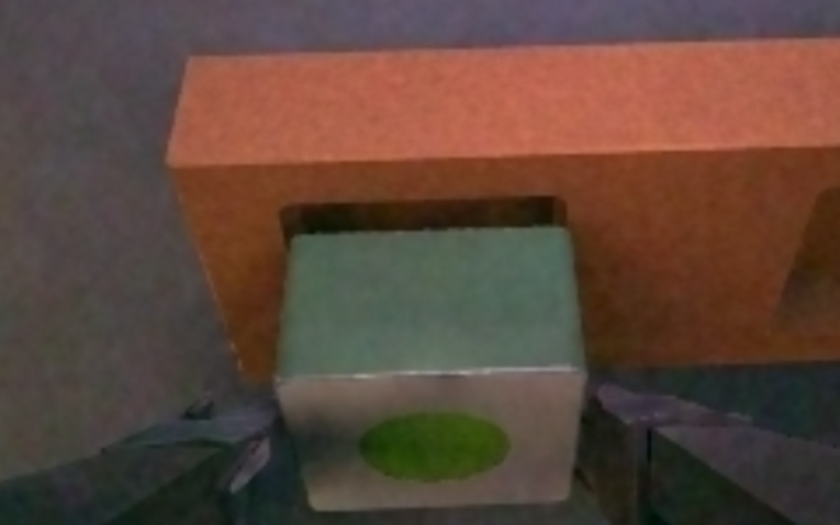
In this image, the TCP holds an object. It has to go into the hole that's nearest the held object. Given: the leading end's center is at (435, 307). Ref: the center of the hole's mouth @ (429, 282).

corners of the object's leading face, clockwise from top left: (287, 232), (571, 223), (557, 368), (321, 377)
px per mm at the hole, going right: 6.9
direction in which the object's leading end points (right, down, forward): [-0.04, -0.73, 0.68]
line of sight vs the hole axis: 56 degrees
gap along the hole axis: 3 mm
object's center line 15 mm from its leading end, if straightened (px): (435, 403)
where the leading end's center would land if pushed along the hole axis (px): (435, 288)
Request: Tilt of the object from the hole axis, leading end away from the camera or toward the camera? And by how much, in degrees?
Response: 1 degree away
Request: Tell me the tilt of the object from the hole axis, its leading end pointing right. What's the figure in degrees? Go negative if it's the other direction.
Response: 0
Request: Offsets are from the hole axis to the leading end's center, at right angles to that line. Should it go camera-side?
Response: Yes.
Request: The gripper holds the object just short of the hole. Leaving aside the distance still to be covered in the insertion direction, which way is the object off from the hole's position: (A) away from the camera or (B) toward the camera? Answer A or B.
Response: A
